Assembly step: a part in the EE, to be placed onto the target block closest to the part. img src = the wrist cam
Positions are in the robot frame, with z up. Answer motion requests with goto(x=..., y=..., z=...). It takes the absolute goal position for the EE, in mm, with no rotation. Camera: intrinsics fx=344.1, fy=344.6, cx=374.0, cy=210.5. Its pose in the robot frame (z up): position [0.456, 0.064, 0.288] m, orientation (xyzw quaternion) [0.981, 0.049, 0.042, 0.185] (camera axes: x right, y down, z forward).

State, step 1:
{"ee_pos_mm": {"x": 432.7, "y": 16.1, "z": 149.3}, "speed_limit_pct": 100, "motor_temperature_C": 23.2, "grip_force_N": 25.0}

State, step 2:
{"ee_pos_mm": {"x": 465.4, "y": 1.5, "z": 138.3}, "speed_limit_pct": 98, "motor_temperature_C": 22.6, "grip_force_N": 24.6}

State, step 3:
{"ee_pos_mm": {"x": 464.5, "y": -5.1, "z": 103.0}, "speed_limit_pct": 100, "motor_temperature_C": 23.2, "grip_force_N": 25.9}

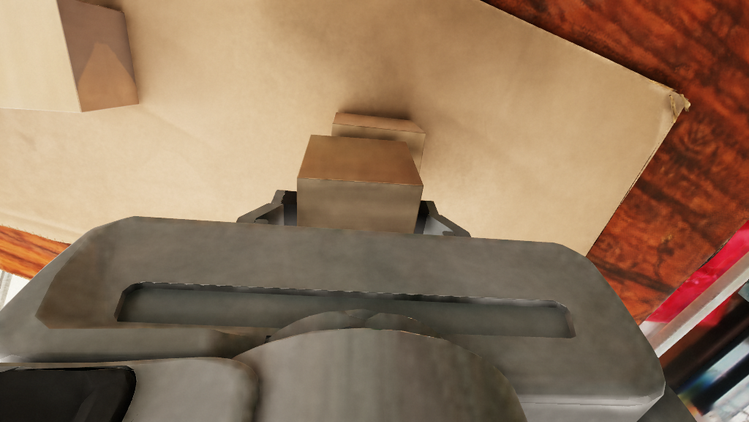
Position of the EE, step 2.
{"x": 465.4, "y": 1.5, "z": 138.3}
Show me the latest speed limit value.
100%
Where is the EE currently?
{"x": 464.5, "y": -5.1, "z": 103.0}
